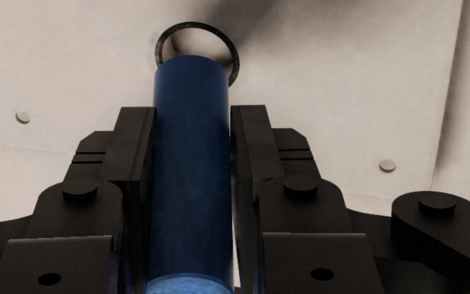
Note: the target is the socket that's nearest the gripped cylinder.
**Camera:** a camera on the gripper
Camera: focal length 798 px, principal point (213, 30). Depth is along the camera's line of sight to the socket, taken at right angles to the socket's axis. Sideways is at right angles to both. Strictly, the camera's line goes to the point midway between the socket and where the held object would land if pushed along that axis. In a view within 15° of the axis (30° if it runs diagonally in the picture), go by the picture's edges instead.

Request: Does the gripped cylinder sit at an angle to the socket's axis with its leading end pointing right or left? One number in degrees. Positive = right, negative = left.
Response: -17
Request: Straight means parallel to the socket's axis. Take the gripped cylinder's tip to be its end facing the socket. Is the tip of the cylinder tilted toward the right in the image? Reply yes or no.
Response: no
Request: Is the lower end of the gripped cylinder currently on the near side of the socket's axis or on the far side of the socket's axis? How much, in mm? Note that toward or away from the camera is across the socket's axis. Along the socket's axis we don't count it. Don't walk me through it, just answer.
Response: near side, 1.9 mm
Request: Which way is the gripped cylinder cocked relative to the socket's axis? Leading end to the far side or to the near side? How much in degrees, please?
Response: near side, 11°
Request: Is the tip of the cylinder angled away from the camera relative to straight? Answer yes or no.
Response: no
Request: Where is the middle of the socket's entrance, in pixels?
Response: (196, 59)
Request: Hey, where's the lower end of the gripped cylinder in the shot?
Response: (191, 77)
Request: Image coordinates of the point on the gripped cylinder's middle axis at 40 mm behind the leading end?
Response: (188, 247)
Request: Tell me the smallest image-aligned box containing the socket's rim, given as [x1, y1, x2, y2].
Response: [161, 27, 233, 90]
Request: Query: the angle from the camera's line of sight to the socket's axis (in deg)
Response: 35°
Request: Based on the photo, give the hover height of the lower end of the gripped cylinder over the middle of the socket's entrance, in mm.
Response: 9.8 mm
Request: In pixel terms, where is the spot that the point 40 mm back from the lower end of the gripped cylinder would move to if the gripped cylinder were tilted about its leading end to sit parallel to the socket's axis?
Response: (136, 204)
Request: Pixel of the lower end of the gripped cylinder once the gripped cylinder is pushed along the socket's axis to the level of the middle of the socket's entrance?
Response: (201, 54)
